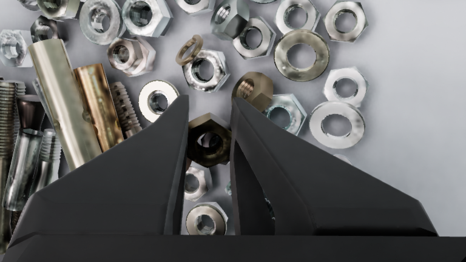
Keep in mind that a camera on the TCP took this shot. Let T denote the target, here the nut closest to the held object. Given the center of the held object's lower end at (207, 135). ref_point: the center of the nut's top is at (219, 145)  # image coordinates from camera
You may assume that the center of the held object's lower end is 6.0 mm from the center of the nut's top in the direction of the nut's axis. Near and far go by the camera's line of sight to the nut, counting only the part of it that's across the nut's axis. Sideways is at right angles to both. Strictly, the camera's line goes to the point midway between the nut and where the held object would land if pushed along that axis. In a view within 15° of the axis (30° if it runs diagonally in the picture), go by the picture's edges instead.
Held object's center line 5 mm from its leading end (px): (208, 142)
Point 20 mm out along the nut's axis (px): (197, 158)
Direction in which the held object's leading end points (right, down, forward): [-0.11, -0.39, 0.91]
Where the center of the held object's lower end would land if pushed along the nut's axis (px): (214, 132)
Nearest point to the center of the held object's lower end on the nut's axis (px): (213, 149)
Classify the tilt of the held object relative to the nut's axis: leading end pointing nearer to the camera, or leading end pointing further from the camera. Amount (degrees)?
Further, 14°
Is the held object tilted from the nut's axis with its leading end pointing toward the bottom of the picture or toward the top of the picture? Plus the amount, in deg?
Up, 23°
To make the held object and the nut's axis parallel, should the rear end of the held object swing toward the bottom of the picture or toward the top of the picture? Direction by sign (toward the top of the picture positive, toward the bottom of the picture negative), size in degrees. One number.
23
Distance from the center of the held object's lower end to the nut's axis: 4.7 mm
